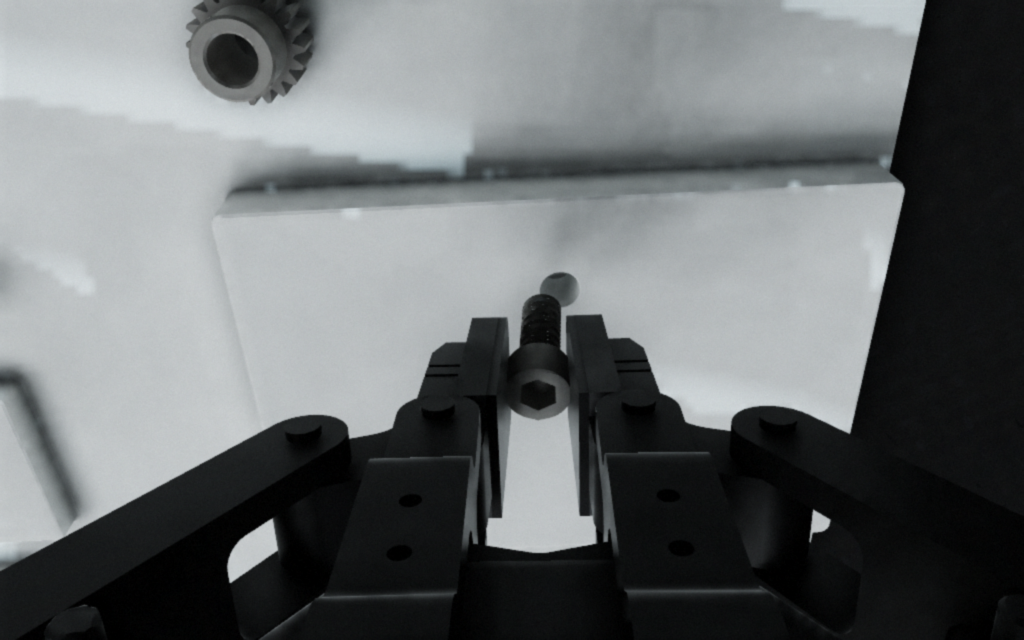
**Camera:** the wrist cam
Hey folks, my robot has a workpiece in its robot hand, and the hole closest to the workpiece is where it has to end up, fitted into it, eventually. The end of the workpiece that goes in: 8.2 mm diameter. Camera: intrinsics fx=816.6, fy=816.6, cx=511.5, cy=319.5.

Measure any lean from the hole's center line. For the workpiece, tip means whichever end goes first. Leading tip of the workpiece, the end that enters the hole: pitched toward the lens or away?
Toward the lens
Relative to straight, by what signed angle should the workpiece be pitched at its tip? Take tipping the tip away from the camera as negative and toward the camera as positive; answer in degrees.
-4°
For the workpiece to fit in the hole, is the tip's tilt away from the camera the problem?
No
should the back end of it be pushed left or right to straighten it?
right
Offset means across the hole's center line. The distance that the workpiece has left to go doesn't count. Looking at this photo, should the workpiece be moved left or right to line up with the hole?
It should be moved right.
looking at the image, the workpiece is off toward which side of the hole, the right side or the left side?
the left side
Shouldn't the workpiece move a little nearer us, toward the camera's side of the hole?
No
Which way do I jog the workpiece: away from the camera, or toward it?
away
